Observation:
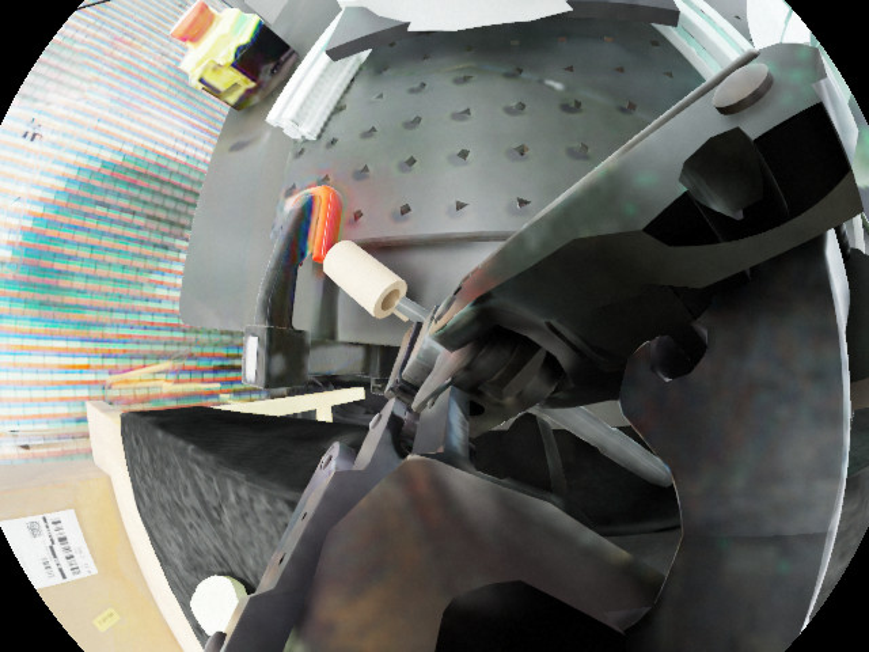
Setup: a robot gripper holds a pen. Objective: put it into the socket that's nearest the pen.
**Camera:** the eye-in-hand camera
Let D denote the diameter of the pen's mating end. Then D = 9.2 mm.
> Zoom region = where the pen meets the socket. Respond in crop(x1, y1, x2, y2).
crop(320, 200, 460, 340)
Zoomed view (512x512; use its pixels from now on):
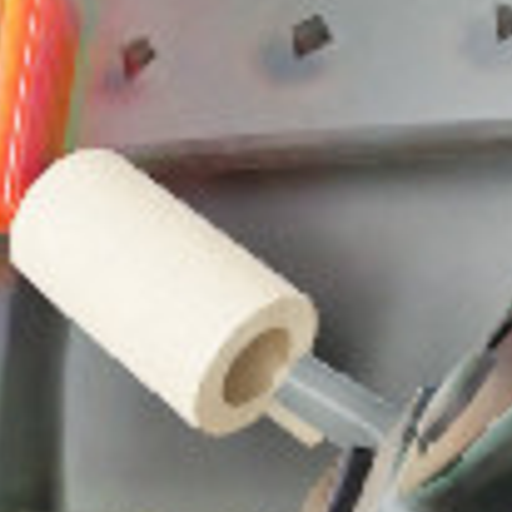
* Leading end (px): (291, 378)
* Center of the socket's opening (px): (256, 367)
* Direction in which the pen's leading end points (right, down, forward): [-0.83, -0.55, 0.12]
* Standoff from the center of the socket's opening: 5.9 mm
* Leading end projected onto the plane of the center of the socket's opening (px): (251, 346)
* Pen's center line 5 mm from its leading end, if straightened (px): (327, 407)
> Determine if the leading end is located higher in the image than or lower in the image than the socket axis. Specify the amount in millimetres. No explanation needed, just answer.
1.3 mm higher
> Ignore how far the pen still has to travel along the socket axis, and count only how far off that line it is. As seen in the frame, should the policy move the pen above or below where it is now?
Below
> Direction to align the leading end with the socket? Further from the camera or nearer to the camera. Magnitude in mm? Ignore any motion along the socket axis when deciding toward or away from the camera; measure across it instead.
3.7 mm further
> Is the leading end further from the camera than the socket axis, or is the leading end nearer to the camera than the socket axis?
Nearer
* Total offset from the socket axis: 4.0 mm
